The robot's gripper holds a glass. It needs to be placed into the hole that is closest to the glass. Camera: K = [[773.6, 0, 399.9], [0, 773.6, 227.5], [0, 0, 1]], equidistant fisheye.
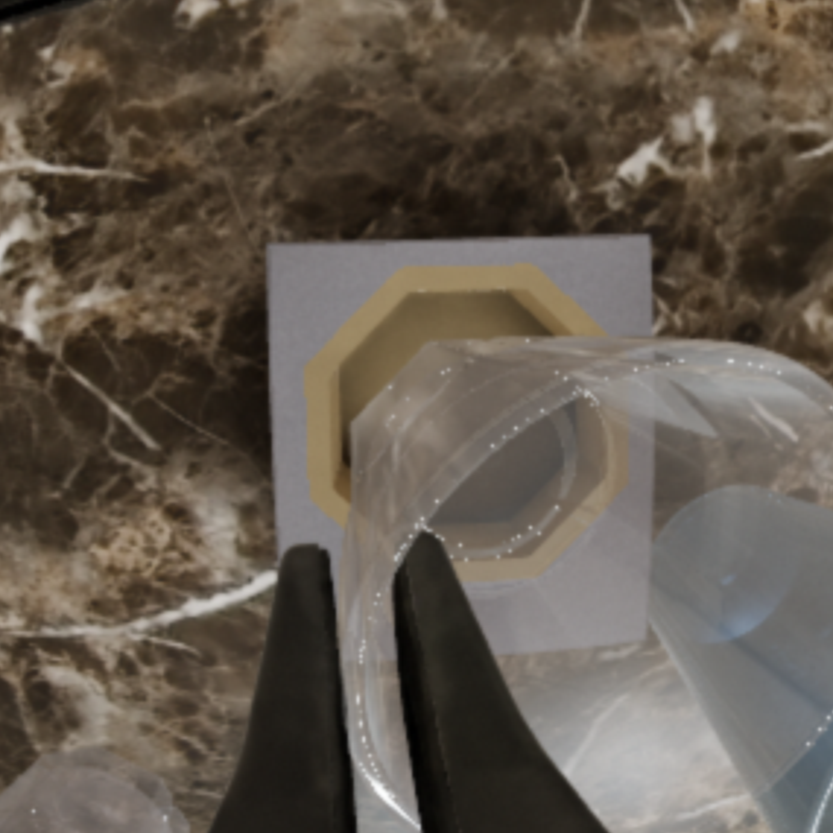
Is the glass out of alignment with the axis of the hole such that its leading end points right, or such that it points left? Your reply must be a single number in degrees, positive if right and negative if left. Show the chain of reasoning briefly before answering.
Leading end at (482, 467)
50 mm back along its center line: (556, 545)
If it were straight, that would be at (514, 528)
The difference has a component of 44.1 px right
At about 5.63 px/mm, that's 44.1 / 5.63 = 7.8 mm
Its back end leans asin(7.8 / 50) = 9° that way, so its leading end points left
=> -9
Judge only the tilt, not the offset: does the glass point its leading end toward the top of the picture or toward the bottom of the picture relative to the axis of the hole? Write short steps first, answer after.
Leading end at (482, 467)
50 mm back along its center line: (556, 545)
If it were straight, that would be at (514, 528)
The difference has a component of 21.0 px toward the bottom of the picture
At about 5.33 px/mm, that's 21.0 / 5.33 = 3.9 mm
Its back end leans asin(3.9 / 50) = 4° that way, so its leading end points toward the top of the picture
=> up
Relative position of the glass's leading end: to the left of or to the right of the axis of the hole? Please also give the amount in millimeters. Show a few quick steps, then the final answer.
Leading end at (482, 467), hole at (470, 429)
Gap along the axis ≈ 7.0 mm
Pushed straight in, it lands at (479, 461)
Its miss has a component of 8.7 px right
Scale that way ≈ 4.08 px/mm
Offset = 8.7 / 4.08 = 2.1 mm
=> 2.1 mm right
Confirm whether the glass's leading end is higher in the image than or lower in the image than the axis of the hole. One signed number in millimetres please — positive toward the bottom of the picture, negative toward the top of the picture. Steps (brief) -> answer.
Leading end at (482, 467), hole at (470, 429)
Gap along the axis ≈ 7.0 mm
Pushed straight in, it lands at (479, 461)
Its miss has a component of 31.9 px toward the bottom of the picture
Scale that way ≈ 3.98 px/mm
Offset = 31.9 / 3.98 = 8.0 mm
=> 8.0
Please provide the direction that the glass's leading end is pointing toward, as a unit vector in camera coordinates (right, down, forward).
[-0.16, 0.01, 0.99]
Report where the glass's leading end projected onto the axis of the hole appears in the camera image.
(473, 434)
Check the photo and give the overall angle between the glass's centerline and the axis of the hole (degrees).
10
